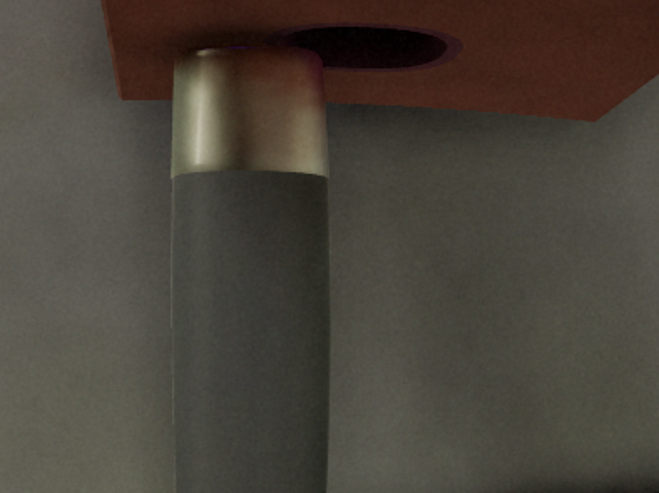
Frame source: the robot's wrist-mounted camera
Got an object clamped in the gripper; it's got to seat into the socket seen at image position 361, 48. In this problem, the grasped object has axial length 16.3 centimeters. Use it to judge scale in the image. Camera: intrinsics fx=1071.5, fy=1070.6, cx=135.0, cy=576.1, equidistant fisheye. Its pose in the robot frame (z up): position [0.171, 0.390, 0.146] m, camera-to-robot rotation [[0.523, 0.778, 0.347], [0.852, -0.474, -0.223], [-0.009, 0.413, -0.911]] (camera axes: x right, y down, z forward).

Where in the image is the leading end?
(248, 54)
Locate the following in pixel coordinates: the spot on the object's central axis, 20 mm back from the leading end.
(250, 255)
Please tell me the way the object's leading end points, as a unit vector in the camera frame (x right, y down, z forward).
[-0.01, -0.98, -0.20]
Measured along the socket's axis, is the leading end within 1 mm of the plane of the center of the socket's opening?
Yes
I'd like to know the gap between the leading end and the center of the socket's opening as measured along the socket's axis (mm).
1
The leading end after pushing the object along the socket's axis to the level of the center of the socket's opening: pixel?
(247, 48)
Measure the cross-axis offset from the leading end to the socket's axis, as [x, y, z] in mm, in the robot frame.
[5.3, 9.5, 1.2]
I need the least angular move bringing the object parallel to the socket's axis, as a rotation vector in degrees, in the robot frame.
[-2, -4, 0]
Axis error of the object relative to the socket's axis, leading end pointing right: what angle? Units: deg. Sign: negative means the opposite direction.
0
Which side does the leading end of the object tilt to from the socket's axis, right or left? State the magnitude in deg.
0 degrees
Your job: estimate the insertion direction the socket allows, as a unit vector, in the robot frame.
[-0.82, 0.50, -0.30]
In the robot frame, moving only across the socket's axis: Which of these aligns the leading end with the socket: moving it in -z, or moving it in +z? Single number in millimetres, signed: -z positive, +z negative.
-1
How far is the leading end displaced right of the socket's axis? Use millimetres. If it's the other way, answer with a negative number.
-11
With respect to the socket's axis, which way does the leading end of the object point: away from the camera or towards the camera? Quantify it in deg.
4 degrees towards
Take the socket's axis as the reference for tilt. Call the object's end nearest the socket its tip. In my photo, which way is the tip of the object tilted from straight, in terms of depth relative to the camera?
Toward the camera
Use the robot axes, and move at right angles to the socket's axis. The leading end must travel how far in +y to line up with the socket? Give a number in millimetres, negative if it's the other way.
9
